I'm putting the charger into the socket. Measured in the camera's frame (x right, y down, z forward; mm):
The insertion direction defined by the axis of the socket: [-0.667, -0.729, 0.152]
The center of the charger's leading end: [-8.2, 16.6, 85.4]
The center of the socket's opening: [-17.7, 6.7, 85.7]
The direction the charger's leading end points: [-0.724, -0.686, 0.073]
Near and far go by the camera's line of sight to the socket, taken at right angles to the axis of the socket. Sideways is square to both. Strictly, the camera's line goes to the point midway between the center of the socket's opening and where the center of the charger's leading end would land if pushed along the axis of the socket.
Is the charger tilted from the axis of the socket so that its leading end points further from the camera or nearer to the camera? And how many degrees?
4 degrees nearer

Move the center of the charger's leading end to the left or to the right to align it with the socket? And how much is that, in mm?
0.7 mm left

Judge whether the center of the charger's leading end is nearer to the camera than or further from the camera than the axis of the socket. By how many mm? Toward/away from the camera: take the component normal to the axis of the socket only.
1.7 mm further

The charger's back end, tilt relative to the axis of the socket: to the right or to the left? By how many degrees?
5 degrees right
